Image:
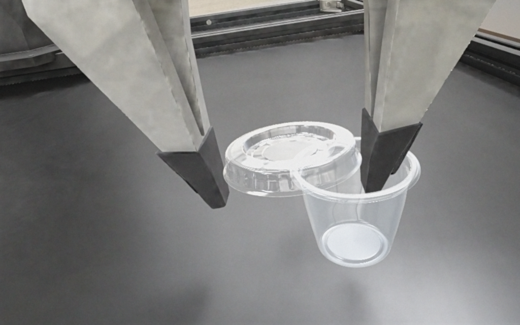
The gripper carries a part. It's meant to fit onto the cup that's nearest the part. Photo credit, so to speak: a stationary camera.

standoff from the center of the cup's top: 2.8 mm
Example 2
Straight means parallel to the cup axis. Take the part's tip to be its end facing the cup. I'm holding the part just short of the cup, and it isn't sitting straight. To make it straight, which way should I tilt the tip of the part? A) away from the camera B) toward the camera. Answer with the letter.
A
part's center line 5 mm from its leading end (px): (289, 149)
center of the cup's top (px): (352, 163)
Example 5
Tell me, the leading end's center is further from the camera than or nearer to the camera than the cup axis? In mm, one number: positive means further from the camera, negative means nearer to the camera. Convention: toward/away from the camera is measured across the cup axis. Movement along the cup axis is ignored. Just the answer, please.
-2.4
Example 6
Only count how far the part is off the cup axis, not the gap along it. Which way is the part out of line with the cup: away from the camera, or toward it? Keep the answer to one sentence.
It is out of line toward the camera.
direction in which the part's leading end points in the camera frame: [0.14, 0.91, 0.40]
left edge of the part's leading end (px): (224, 167)
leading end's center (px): (291, 162)
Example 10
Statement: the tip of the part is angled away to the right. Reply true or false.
true
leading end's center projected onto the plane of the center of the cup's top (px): (291, 169)
